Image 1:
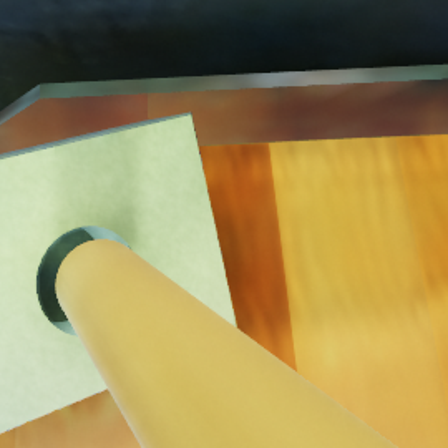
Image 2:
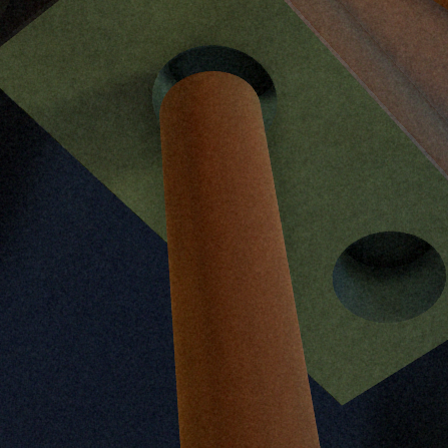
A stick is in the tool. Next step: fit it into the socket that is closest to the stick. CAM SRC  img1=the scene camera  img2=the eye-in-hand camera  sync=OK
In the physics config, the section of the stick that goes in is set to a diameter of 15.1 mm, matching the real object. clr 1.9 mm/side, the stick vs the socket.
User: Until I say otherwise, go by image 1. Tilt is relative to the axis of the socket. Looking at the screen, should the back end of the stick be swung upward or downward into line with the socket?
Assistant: upward
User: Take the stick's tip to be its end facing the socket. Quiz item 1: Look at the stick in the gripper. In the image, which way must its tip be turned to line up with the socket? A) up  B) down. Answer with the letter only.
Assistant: B
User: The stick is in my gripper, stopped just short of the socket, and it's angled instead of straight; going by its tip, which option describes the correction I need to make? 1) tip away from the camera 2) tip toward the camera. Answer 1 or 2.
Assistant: 2
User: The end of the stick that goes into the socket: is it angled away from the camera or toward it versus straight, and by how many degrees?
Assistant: Away from the camera, 9°
